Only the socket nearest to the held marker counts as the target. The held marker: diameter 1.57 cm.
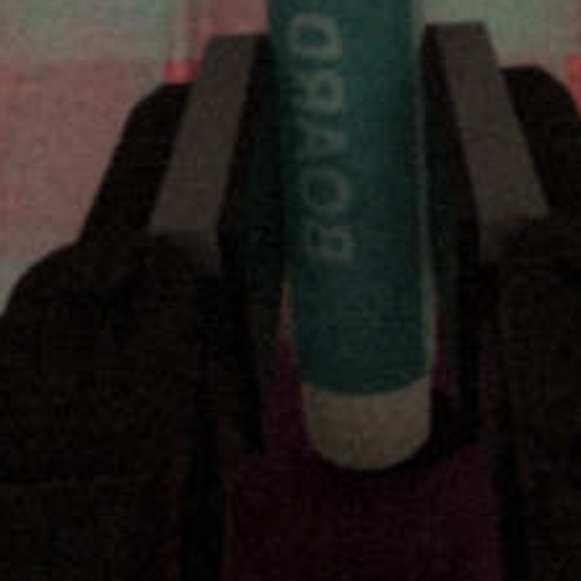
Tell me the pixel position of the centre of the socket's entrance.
[392, 425]

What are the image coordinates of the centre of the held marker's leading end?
[368, 434]

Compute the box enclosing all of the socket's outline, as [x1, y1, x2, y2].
[312, 382, 471, 474]

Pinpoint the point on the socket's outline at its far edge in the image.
[389, 382]

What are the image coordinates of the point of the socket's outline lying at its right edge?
[471, 421]

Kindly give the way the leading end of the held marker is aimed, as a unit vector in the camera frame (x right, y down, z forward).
[0.05, 0.97, 0.25]

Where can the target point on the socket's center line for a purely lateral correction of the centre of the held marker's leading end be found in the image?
[391, 409]

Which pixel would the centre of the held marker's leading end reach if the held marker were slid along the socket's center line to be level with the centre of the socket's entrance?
[369, 450]

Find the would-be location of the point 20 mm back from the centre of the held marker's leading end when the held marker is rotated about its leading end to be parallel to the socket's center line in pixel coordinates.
[360, 268]

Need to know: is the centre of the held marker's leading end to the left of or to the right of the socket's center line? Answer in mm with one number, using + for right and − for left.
-2.7

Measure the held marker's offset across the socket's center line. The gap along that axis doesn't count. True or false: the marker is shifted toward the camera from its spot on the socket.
True

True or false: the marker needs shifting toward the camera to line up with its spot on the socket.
False
